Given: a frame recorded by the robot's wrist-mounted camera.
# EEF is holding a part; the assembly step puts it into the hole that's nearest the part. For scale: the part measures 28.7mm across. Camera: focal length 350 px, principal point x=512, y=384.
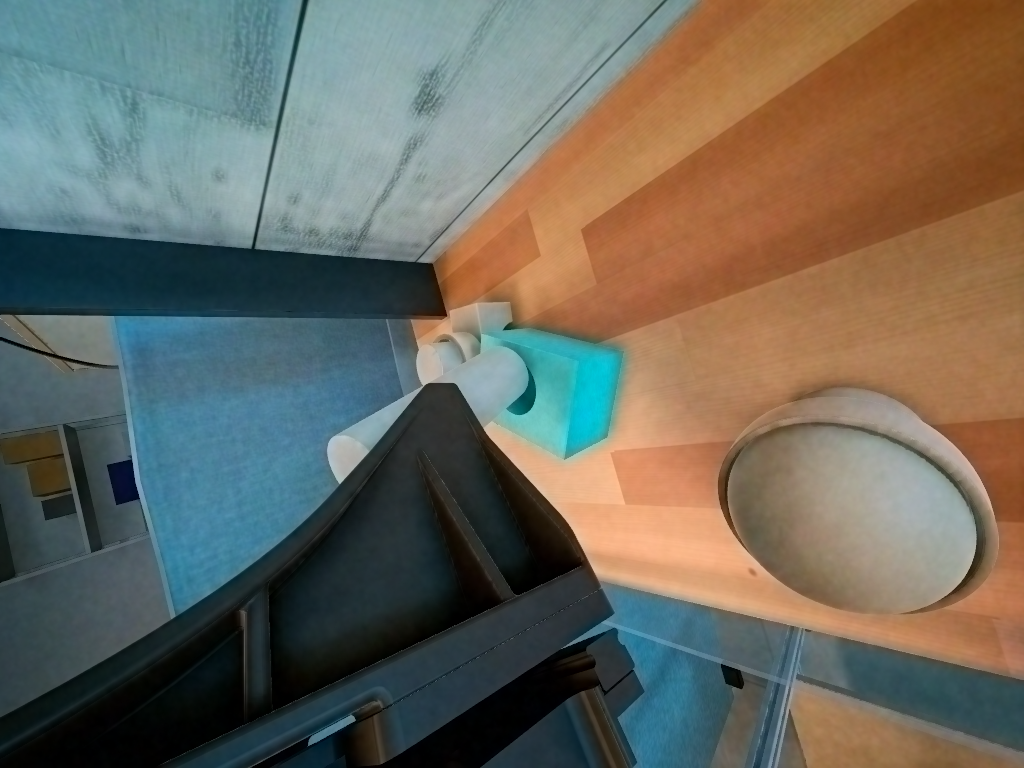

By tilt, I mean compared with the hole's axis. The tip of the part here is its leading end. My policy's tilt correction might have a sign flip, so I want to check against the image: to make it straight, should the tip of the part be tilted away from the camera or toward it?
The tip should be tilted toward the camera.

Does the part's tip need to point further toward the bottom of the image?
Yes

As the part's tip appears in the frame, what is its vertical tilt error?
Tip tilted up
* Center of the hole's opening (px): x=514, y=387
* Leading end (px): x=503, y=373
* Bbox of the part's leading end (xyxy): [480, 345, 528, 398]
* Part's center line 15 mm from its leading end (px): x=487, y=384
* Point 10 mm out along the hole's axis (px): x=500, y=390
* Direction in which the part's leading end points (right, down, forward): [0.48, -0.38, 0.79]
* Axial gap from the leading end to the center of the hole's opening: 5.1 mm
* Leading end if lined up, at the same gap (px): x=507, y=389
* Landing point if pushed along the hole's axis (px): x=510, y=371
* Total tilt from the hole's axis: 19°
